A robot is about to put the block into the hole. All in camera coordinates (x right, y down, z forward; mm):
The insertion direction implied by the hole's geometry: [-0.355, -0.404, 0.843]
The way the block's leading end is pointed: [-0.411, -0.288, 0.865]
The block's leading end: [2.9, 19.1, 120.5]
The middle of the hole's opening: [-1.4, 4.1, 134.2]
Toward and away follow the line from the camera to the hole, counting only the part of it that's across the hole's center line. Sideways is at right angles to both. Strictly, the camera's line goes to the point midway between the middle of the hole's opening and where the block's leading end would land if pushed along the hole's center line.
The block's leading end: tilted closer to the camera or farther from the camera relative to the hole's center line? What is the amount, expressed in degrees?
4° farther
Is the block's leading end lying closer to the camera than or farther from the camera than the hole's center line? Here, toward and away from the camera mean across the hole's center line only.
Farther
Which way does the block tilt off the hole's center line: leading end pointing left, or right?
Left
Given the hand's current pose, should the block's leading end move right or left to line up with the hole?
Right
